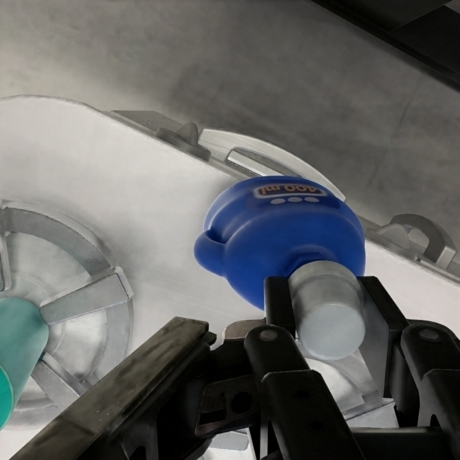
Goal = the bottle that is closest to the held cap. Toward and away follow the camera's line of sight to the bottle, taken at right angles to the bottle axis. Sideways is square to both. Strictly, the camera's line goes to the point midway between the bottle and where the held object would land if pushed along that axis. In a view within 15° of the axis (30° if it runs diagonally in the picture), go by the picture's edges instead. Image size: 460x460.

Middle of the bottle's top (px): (314, 285)
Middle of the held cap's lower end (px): (321, 295)
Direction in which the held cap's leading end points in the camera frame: [0.05, -0.33, 0.94]
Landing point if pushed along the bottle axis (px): (315, 284)

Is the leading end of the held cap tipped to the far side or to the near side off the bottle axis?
Near side

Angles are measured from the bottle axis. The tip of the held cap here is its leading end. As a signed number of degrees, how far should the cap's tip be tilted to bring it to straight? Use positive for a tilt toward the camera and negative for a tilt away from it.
-3°

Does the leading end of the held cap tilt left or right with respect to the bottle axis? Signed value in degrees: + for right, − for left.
7

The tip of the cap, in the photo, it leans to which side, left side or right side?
right
